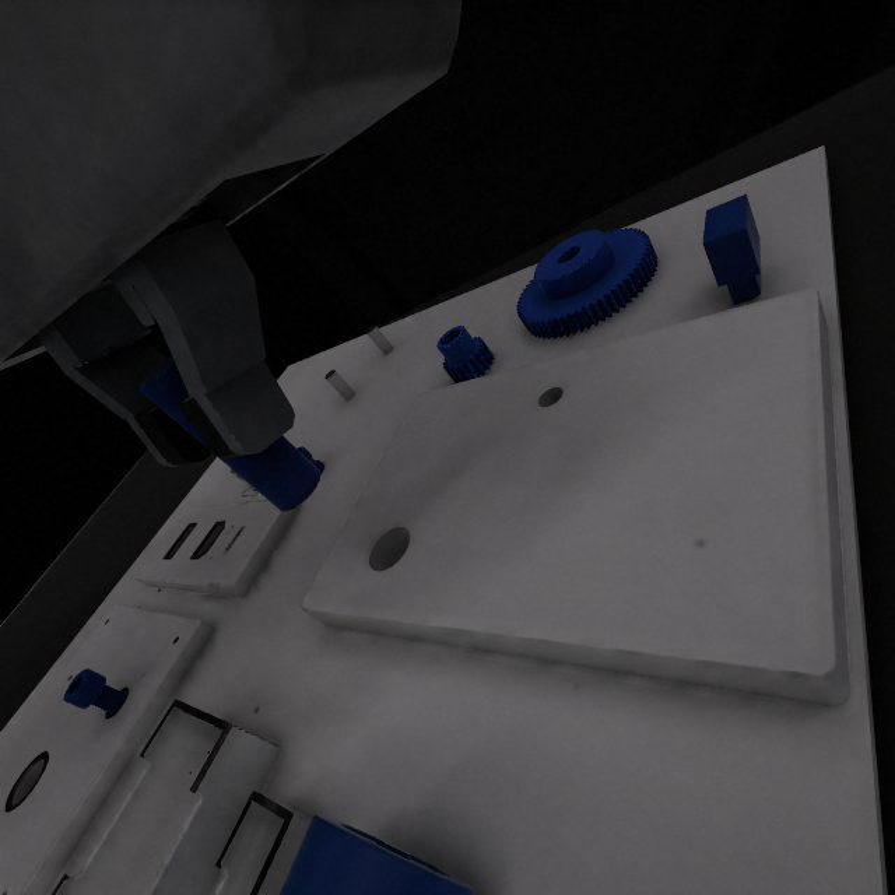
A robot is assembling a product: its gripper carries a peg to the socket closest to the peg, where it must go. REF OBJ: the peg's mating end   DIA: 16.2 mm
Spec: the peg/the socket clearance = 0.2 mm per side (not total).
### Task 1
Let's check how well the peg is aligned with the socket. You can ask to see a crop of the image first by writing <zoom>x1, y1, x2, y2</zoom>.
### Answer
<zoom>90, 230, 500, 640</zoom>
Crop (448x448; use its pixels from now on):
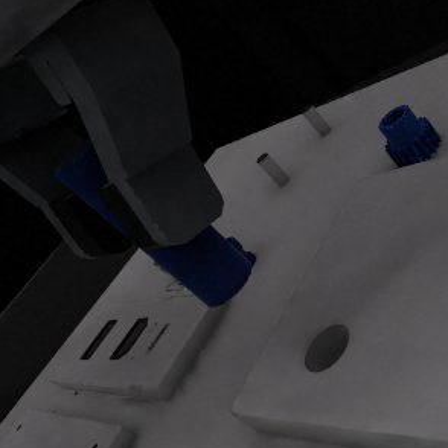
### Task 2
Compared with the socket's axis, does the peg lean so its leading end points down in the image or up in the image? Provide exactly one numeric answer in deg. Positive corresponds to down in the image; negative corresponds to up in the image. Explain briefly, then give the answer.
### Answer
Leading end at (229, 284)
30 mm back along its center line: (146, 208)
If it were straight, that would be at (144, 210)
The difference has a component of 3.2 px up in the image
At about 4.19 px/mm, that's 3.2 / 4.19 = 0.8 mm
Its tail end leans asin(0.8 / 30) = 2° that way, so its leading end points down in the image
Answer: 2
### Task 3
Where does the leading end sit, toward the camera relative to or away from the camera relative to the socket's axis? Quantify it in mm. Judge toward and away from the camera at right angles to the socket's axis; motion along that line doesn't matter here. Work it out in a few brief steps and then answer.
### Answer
Leading end at (229, 284), socket at (326, 347)
Gap along the axis ≈ 35.0 mm
Pushed straight in, it lands at (310, 354)
Its miss has a component of 7.2 px away from the camera
Scale that way ≈ 1.84 px/mm
Offset = 7.2 / 1.84 = 3.9 mm
Answer: away, 3.9 mm
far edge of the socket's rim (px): (314, 337)
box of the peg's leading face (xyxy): [206, 262, 252, 308]
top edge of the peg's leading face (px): (251, 263)
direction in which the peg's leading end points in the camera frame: [0.54, 0.67, 0.51]
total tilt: 1°
